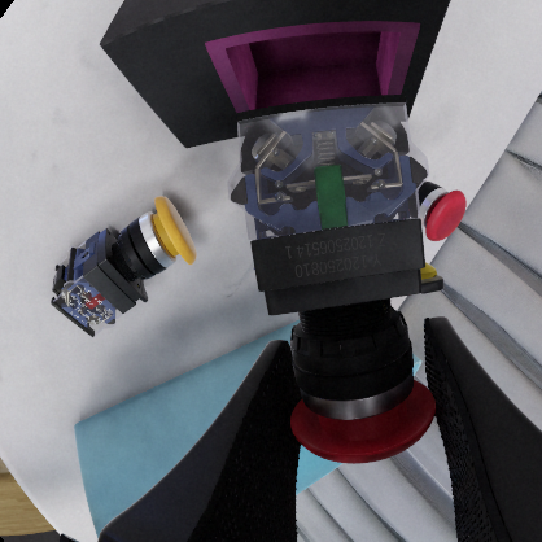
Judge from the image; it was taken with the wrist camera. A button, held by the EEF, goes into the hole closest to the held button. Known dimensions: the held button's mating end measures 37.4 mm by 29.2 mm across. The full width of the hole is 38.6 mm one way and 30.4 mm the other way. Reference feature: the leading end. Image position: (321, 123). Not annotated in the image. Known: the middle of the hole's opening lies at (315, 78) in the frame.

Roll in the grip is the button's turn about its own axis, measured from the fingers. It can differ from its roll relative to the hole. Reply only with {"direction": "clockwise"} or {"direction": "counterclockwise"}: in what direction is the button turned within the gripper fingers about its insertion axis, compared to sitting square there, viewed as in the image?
{"direction": "clockwise"}
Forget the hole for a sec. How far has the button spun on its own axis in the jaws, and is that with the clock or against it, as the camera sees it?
11 degrees with the clock
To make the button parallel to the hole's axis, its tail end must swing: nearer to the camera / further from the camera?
nearer
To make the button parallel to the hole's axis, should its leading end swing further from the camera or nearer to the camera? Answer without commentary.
further
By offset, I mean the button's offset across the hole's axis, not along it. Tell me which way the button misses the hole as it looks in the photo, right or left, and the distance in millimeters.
Right, 0.8 millimeters
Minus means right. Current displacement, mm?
-0.8 mm
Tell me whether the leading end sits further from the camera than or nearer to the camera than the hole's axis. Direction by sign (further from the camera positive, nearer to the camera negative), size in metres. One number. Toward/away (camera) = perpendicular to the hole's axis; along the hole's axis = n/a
-0.0008
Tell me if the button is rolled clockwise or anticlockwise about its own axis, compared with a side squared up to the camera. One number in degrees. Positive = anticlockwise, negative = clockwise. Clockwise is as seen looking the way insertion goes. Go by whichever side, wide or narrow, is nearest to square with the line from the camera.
-1
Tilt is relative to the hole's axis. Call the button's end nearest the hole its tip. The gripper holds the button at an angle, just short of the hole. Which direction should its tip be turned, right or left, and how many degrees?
Right, 2 degrees
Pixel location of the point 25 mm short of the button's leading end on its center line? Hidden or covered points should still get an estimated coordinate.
(333, 230)
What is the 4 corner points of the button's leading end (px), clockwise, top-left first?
(233, 113), (407, 94), (380, 134), (262, 148)
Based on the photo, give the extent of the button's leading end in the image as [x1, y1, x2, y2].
[233, 94, 407, 148]
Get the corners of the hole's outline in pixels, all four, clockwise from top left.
(224, 48), (401, 32), (384, 108), (254, 120)
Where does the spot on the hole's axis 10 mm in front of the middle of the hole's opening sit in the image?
(316, 107)
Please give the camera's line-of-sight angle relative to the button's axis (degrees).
72
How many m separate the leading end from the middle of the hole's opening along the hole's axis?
0.0152 m
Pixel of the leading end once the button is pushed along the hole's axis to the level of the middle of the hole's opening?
(318, 76)
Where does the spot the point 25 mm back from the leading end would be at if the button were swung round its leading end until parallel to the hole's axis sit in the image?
(329, 226)
